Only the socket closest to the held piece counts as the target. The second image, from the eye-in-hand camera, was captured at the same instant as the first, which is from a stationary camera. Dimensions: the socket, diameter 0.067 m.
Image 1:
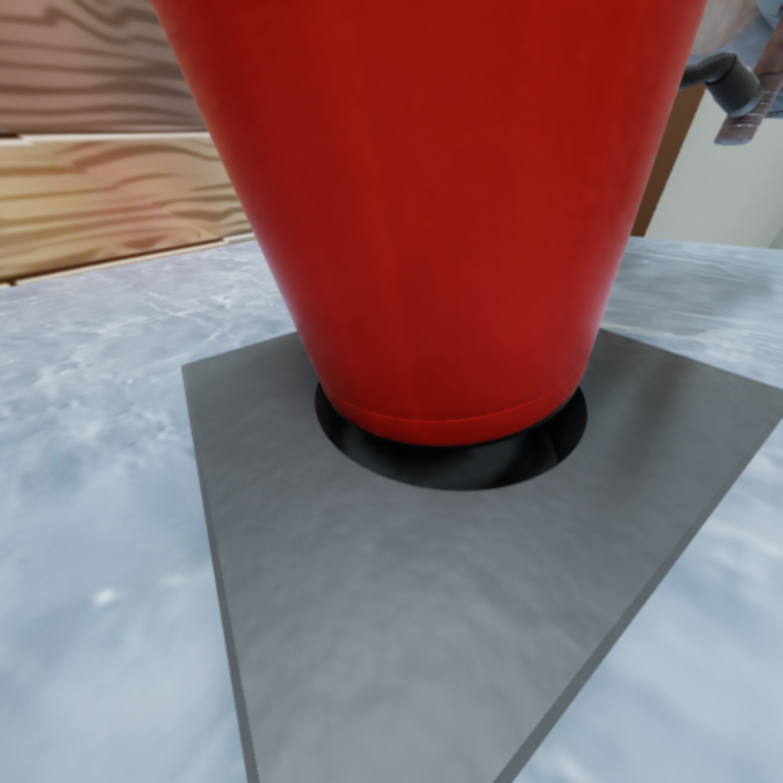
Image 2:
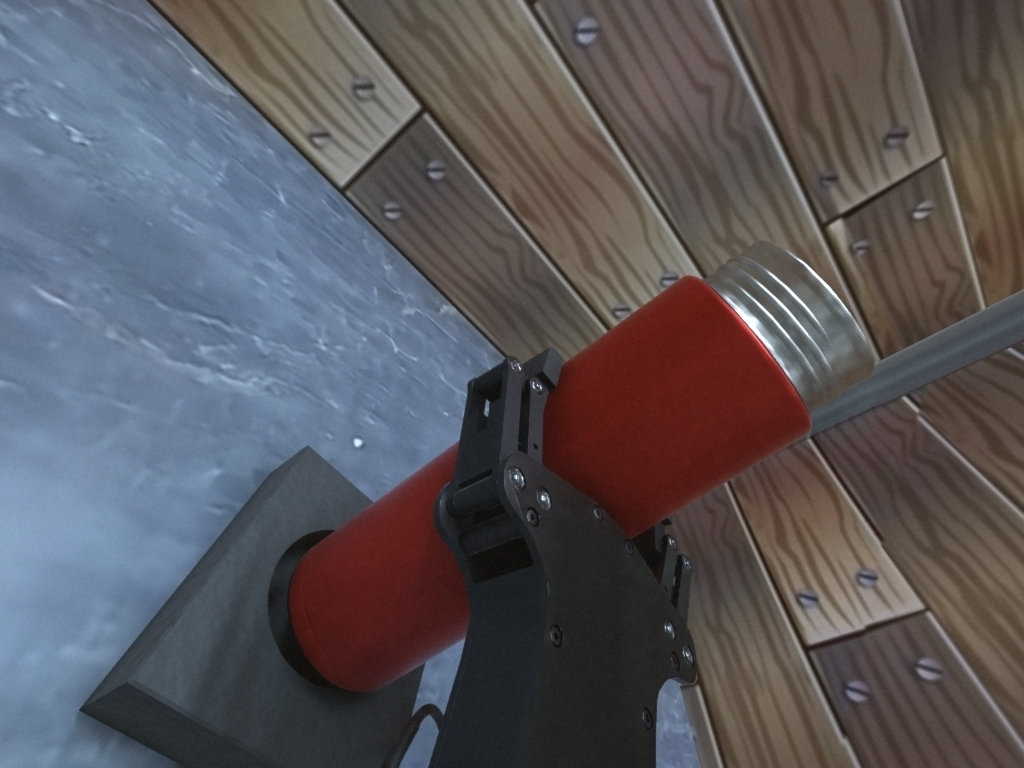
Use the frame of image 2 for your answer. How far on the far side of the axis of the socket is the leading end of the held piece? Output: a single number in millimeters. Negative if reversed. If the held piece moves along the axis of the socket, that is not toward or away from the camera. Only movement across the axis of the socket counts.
0

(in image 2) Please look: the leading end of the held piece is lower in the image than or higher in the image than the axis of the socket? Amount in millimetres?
Lower, 6 mm

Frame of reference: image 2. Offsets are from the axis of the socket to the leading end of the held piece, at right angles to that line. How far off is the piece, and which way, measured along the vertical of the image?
6 mm toward the bottom

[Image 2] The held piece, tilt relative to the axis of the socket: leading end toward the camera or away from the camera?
Toward

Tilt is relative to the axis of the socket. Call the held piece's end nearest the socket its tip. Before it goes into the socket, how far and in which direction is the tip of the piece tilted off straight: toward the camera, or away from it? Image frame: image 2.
7° toward the camera

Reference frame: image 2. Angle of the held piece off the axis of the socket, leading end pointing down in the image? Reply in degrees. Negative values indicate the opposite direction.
5
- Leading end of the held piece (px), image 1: [442, 352]
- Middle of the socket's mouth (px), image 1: [442, 380]
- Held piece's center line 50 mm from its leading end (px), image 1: [423, 98]
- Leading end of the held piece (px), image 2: [351, 612]
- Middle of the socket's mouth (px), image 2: [339, 602]
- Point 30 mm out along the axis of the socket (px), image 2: [384, 578]
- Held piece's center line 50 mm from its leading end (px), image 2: [435, 555]
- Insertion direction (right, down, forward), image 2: [-0.77, 0.51, 0.38]
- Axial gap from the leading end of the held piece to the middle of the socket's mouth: 5 mm
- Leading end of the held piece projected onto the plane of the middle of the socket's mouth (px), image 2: [343, 616]
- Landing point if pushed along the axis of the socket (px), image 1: [441, 367]
